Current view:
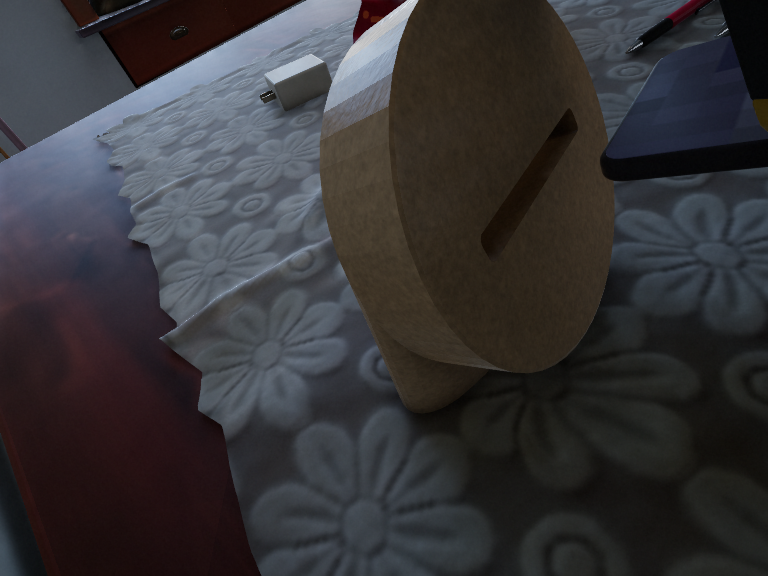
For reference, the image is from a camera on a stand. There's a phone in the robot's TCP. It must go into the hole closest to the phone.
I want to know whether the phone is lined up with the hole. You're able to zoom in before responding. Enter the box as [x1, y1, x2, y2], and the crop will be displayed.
[358, 0, 768, 410]
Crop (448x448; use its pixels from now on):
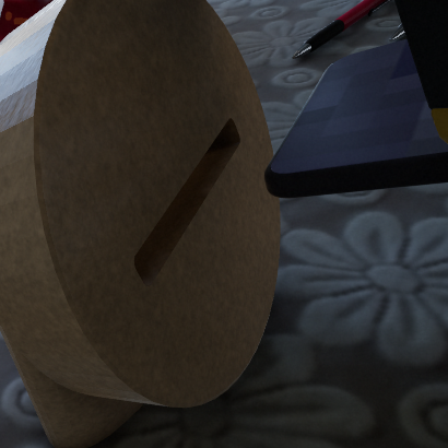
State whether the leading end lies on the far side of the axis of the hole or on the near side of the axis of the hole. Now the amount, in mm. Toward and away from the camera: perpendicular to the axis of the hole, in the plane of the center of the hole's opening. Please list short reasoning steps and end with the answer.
Leading end at [298, 122], hole at [194, 192]
Gap along the axis ≈ 23.5 mm
Pushed straight in, it lands at [223, 145]
Its miss has a component of 36.7 px to the far side
Scale that way ≈ 1.51 px/mm
Offset = 36.7 / 1.51 = 24.3 mm
Final answer: 24.3 mm to the far side
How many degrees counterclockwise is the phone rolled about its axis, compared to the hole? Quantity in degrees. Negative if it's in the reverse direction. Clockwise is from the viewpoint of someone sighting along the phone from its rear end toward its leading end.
-1
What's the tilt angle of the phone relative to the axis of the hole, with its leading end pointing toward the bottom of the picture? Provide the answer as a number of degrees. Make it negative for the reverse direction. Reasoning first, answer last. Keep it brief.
Leading end at [298, 122]
20 mm back along its center line: [379, 106]
If it were straight, that would be at [378, 98]
The difference has a component of 7.6 px toward the bottom of the picture
At about 3.84 px/mm, that's 7.6 / 3.84 = 2.0 mm
Its rear end leans asin(2.0 / 20) = 6° that way, so its leading end points toward the top of the picture
Final answer: -6
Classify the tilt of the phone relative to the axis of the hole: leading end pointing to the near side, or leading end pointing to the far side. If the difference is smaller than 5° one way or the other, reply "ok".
ok
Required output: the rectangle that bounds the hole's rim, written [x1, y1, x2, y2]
[135, 118, 239, 286]
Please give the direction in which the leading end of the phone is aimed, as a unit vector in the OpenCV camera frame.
[-0.69, -0.07, 0.72]
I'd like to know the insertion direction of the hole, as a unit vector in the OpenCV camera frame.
[-0.65, 0.02, 0.76]
